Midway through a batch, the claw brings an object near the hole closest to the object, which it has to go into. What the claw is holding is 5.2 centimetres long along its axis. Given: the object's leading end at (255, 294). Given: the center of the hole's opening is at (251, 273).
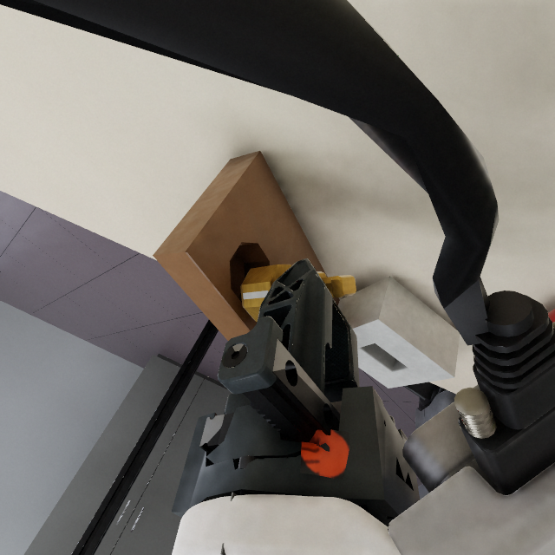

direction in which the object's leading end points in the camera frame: [-0.81, 0.10, 0.58]
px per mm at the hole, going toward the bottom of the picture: 2.0
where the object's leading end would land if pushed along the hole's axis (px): (252, 294)
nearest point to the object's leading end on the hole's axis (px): (254, 273)
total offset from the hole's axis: 10.6 mm
